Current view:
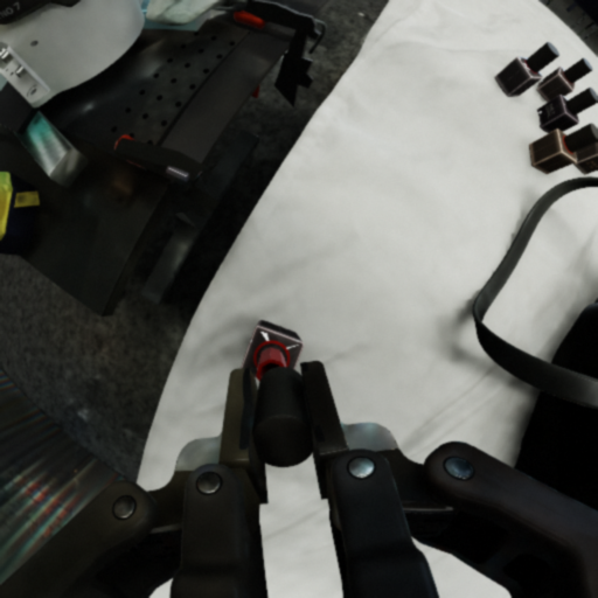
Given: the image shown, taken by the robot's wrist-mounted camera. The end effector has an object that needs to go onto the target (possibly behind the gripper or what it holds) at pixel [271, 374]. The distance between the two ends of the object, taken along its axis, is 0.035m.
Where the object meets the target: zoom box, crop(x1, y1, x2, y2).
crop(190, 300, 340, 450)
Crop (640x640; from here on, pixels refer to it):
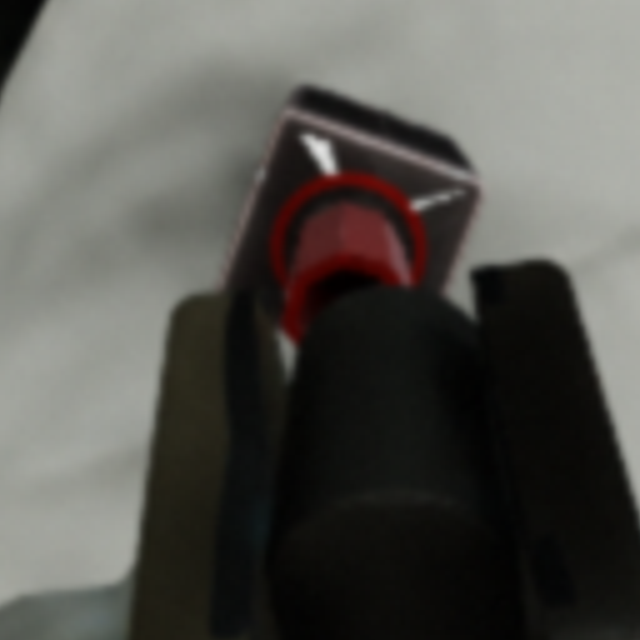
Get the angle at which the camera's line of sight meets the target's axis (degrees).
14.5
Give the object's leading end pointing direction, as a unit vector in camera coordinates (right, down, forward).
[-0.06, -0.14, 0.99]
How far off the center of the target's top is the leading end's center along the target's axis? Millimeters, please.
Hard to tell from nearly end-on: roughly 6 to 19 mm. A look from the side would settle it.
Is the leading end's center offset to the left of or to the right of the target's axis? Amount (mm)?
3.5 mm right
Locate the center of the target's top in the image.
[348, 317]
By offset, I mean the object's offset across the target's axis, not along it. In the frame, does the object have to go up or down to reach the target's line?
It has to go up in the frame.
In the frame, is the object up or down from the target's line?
It's down from the line in the frame.
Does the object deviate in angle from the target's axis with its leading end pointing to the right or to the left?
Right
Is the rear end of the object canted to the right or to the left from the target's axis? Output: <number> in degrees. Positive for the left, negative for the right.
2.5
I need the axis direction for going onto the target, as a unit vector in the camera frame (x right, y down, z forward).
[-0.10, -0.01, 0.99]
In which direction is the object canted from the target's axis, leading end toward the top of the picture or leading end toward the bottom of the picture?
Up
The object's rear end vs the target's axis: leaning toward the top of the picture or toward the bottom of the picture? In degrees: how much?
7.4° down
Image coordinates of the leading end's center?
[393, 377]
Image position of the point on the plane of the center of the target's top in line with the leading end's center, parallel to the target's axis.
[386, 334]
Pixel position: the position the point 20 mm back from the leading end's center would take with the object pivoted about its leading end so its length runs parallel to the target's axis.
[407, 461]
